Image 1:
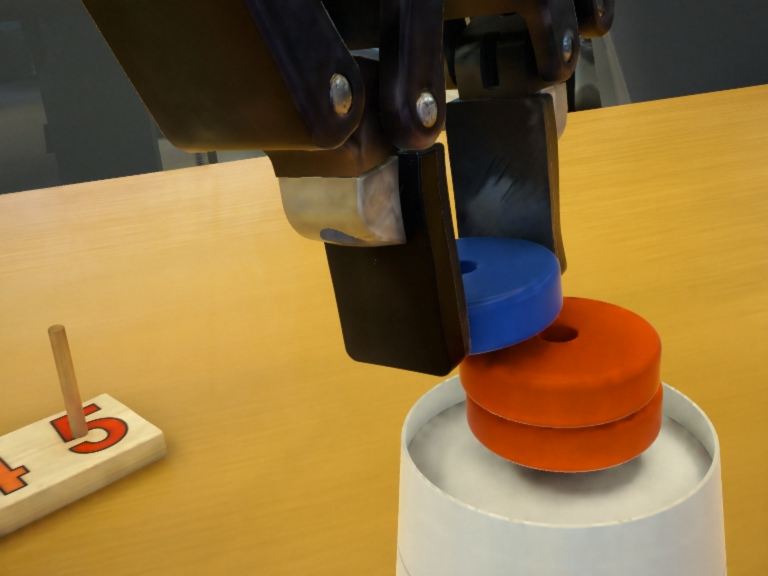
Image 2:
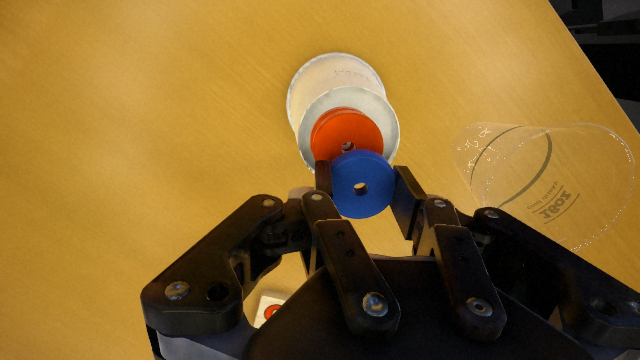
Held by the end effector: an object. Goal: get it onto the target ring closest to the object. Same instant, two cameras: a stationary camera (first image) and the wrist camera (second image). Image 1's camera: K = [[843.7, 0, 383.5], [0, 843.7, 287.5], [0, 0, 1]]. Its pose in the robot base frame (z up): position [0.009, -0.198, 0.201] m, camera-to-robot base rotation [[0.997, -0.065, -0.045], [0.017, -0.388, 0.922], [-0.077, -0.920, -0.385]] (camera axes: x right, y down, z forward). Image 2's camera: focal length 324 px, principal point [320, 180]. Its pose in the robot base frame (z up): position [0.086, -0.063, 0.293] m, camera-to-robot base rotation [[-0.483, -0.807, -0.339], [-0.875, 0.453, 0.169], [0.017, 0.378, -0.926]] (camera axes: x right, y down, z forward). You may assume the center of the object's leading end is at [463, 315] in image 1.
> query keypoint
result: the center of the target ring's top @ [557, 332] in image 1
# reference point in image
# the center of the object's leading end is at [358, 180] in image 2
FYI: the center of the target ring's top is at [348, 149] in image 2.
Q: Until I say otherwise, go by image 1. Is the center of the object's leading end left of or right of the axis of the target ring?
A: Left
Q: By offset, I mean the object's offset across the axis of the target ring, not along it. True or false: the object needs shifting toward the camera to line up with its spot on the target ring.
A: True
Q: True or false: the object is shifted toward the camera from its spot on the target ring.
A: False
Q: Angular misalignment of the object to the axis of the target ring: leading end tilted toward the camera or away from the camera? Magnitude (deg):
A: 1.1° toward
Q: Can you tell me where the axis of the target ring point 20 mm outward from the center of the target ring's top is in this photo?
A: [557, 231]
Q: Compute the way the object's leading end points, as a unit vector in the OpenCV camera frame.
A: [0.16, 0.92, 0.35]
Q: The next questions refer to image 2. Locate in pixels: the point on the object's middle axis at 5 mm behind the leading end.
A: [359, 185]
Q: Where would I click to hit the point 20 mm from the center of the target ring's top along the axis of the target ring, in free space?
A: [352, 161]
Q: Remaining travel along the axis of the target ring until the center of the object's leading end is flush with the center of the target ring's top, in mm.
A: 3.1 mm
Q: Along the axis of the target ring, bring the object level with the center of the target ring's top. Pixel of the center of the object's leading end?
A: [357, 178]
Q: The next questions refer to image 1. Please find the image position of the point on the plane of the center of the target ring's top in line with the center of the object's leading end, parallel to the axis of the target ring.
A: [464, 330]
